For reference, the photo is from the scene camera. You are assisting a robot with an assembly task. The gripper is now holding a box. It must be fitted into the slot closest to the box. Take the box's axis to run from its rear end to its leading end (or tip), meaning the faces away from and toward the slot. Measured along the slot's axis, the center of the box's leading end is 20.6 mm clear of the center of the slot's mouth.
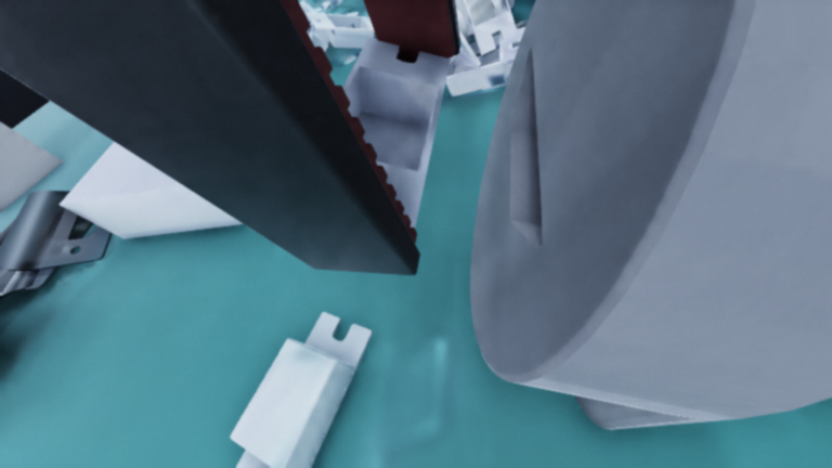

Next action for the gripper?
Shift the box 0.39 cm up in the image and 0.59 cm closer to the camera. Then guide it straight in.
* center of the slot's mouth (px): [522, 146]
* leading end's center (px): [432, 146]
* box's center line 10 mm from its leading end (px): [394, 139]
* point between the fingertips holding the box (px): [402, 142]
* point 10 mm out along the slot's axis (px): [479, 138]
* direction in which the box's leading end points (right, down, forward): [0.98, 0.20, -0.01]
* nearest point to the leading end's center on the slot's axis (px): [435, 130]
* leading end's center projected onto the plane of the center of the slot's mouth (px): [511, 161]
